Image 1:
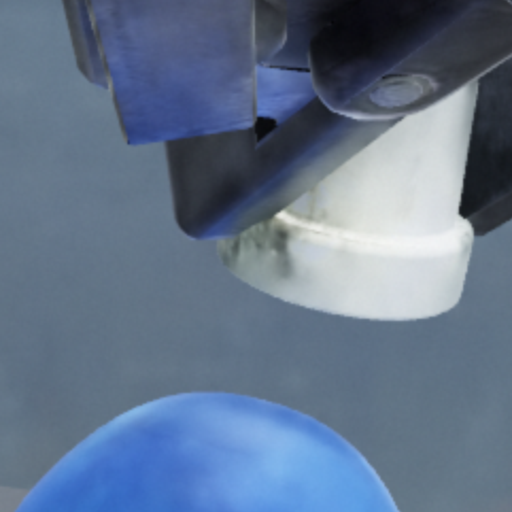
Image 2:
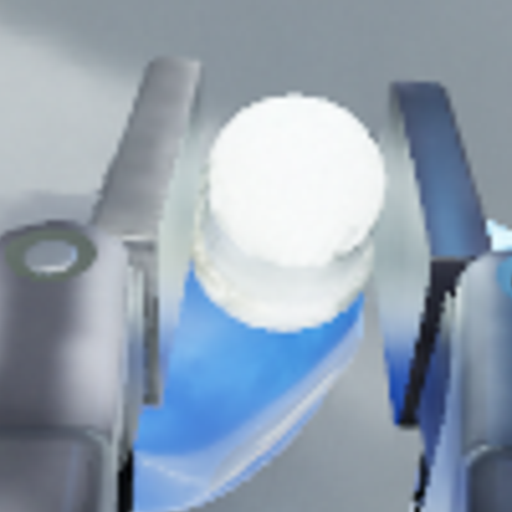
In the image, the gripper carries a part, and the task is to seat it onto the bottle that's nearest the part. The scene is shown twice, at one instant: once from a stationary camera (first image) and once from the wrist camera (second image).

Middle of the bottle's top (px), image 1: (234, 412)
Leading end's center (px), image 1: (338, 271)
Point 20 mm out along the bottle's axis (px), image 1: (271, 218)
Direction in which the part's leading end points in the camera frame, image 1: [-0.19, 0.95, 0.26]
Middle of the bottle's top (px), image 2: (195, 283)
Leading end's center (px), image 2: (283, 235)
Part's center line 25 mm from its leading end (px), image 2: (297, 178)
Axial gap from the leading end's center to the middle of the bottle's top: 13.7 mm
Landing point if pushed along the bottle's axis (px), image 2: (274, 264)
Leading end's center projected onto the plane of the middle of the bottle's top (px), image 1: (313, 397)
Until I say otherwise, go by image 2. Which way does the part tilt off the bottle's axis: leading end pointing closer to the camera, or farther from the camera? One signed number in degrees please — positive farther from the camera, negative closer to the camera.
4
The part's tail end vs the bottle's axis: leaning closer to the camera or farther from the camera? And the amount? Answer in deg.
Closer, 4°
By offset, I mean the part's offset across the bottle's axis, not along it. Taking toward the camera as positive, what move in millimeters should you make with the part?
4.9 mm
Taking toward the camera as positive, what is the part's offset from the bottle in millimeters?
-4.9 mm
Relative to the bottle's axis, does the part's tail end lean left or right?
Left
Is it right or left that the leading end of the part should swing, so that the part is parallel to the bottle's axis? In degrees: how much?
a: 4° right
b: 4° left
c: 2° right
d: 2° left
d
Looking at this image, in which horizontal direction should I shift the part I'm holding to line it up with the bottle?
To the left.
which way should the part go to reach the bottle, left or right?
left
